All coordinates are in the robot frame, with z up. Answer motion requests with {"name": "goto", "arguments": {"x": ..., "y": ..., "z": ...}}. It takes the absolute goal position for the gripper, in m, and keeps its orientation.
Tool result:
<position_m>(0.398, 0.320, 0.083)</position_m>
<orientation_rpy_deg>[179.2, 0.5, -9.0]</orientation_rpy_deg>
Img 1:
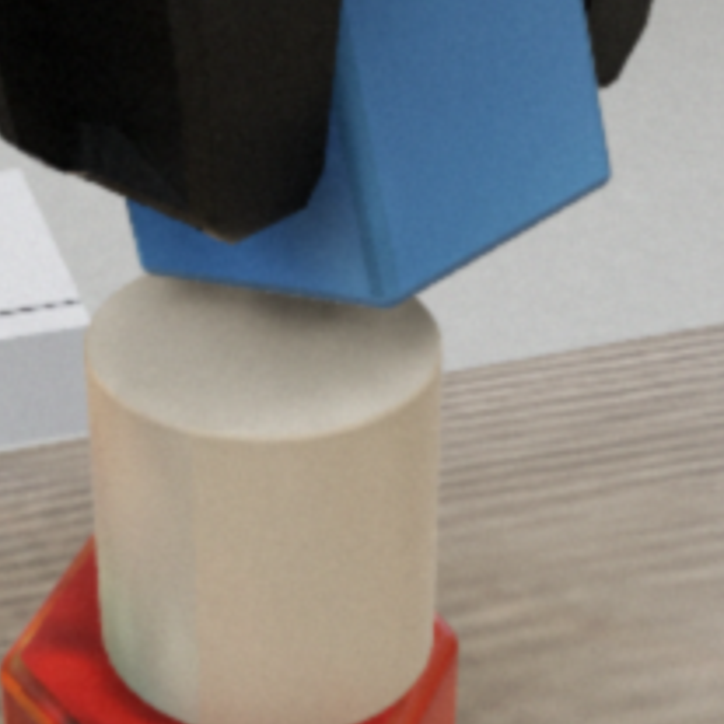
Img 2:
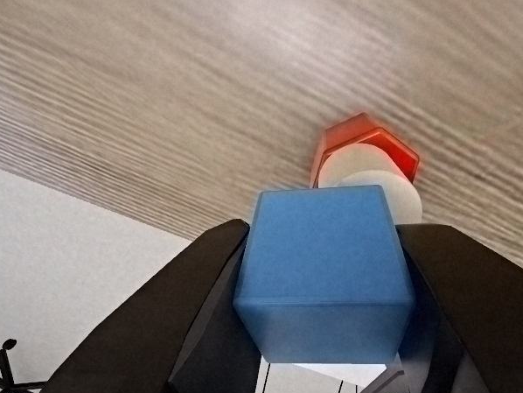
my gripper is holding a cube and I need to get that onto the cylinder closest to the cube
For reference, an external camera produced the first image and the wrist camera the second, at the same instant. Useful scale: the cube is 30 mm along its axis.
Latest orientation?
[179.2, 0.5, -9.0]
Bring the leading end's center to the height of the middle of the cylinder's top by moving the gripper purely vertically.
{"name": "goto", "arguments": {"x": 0.398, "y": 0.320, "z": 0.079}}
